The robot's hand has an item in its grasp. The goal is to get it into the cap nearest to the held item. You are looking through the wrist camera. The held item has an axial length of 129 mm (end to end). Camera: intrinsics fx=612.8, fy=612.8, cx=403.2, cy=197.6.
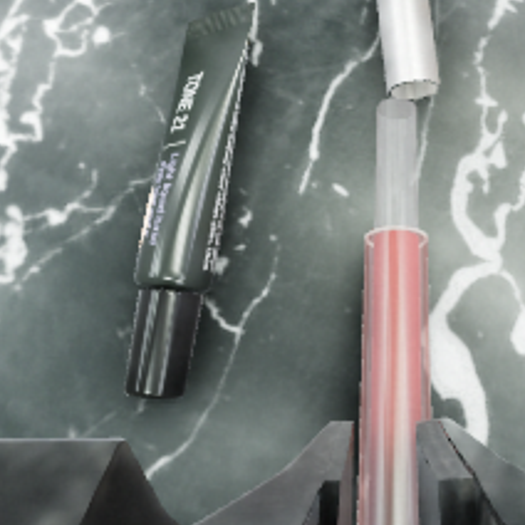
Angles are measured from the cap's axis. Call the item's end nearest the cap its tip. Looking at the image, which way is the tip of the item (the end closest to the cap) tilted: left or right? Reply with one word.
right
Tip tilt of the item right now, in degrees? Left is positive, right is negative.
-5°
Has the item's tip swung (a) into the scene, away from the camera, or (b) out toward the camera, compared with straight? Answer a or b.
a
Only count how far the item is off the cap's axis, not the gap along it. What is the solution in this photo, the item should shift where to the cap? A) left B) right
B
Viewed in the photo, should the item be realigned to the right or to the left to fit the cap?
Right
